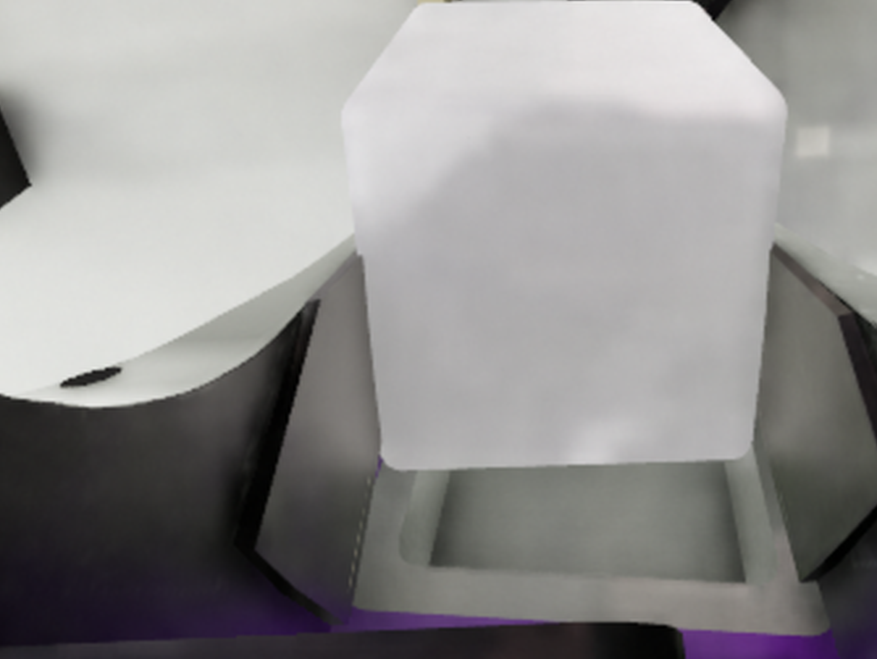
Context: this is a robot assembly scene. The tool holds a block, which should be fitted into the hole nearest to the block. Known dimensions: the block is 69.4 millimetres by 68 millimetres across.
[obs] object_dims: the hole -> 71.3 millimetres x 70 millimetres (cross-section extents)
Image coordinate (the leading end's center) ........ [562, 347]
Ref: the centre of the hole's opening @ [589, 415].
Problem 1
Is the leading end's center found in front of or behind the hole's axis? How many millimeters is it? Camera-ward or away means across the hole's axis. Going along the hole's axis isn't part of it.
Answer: 5.7 mm behind
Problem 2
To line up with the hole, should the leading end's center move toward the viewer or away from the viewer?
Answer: toward
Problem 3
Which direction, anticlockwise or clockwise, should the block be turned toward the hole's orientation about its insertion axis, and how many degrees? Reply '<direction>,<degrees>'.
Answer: clockwise,5
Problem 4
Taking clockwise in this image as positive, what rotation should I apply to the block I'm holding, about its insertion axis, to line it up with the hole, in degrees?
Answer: +5°
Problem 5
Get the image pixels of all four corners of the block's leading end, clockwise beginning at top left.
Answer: [435, 266], [681, 261], [748, 465], [384, 477]
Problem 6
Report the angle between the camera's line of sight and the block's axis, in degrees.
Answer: 50
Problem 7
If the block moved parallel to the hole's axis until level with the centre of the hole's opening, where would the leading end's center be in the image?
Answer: [562, 395]
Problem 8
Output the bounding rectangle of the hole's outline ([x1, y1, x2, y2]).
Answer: [391, 305, 784, 586]
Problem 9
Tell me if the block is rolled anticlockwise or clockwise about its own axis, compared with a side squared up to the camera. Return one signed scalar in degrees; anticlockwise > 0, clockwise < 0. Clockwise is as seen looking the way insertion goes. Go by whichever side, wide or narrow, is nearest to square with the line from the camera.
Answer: 1
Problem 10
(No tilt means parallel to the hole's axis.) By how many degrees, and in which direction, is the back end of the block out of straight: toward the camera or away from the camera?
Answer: 3°, away from the camera
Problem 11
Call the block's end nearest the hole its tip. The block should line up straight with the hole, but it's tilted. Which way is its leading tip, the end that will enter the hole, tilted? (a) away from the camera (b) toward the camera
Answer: b
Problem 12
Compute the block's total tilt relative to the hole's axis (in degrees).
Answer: 3
